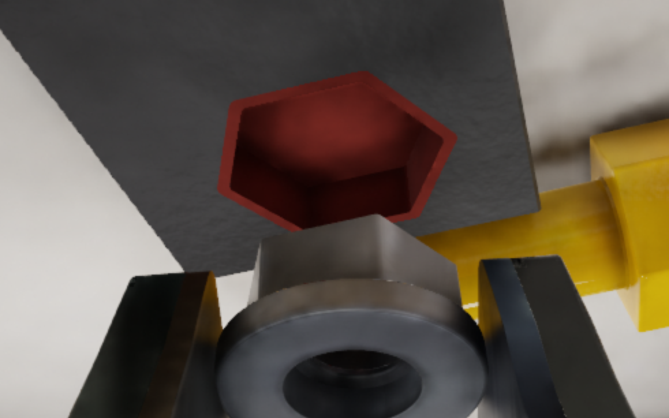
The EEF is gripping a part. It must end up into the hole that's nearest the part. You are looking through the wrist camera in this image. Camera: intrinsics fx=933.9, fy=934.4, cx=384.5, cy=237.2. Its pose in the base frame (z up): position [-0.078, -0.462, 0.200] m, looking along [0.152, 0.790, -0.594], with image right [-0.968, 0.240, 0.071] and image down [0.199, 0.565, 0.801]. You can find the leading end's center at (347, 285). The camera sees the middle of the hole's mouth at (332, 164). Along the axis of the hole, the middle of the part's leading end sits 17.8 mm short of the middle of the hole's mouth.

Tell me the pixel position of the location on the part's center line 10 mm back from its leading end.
(351, 373)
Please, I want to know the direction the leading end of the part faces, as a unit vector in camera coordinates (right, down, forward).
[-0.06, -0.75, 0.66]
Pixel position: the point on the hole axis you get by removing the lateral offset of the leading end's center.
(339, 301)
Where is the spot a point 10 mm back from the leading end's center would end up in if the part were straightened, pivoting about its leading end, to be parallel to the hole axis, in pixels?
(353, 378)
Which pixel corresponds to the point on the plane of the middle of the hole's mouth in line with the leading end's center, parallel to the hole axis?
(340, 146)
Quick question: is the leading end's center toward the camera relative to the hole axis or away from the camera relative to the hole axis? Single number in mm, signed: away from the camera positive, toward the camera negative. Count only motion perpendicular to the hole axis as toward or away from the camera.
-2.8
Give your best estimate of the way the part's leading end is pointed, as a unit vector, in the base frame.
[0.01, 0.09, -1.00]
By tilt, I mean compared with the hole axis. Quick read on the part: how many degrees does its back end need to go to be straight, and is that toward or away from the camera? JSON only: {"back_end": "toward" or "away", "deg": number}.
{"back_end": "away", "deg": 5}
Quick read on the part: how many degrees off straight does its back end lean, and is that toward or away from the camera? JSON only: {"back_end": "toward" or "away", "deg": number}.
{"back_end": "toward", "deg": 5}
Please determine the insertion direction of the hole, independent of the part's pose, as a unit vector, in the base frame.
[0.00, 0.00, -1.00]
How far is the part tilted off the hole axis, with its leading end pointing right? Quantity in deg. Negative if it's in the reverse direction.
1
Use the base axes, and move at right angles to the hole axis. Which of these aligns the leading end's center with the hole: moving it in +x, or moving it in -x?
+x
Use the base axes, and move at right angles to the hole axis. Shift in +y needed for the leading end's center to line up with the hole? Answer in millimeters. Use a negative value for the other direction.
2.5
